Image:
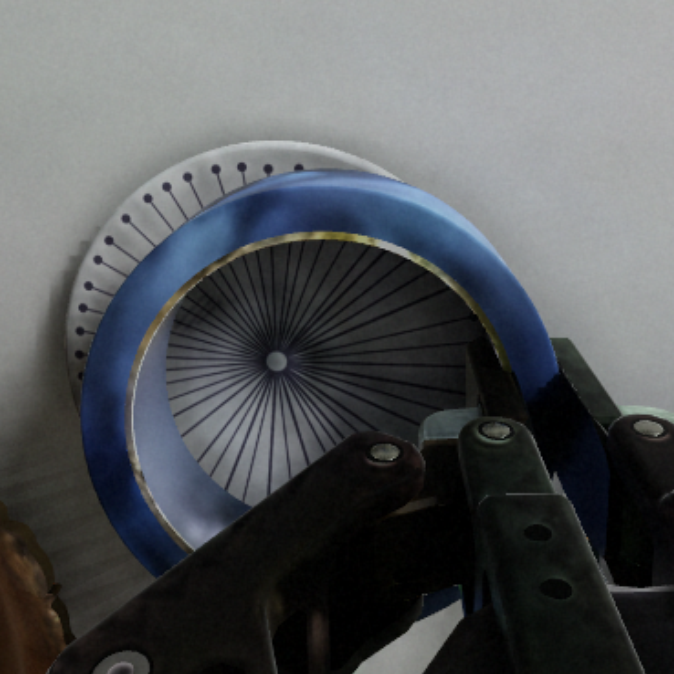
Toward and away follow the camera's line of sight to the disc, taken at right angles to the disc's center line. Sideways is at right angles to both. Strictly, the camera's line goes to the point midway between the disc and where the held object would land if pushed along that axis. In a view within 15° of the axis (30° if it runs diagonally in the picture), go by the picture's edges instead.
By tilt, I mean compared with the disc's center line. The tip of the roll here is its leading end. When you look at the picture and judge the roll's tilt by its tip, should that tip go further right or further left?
The tip should go further right.
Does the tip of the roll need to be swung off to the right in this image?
Yes.
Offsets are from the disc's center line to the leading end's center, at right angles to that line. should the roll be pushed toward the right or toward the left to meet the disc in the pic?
toward the left
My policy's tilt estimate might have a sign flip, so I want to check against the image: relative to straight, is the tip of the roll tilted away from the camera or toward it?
The tip is tilted away from the camera.
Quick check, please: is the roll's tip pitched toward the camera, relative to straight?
No
